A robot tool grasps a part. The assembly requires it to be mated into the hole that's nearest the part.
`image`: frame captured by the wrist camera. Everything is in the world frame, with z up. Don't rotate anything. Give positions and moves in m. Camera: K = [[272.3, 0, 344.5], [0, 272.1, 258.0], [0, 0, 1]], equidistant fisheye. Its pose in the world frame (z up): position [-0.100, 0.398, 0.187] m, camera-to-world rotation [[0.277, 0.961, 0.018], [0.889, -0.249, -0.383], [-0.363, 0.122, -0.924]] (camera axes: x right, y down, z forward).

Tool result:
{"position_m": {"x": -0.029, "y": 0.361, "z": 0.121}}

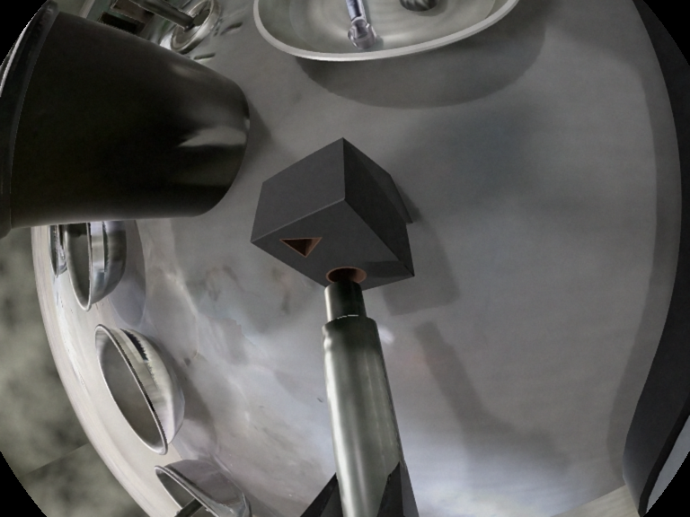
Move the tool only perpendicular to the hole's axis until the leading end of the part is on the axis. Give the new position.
{"x": -0.026, "y": 0.360, "z": 0.116}
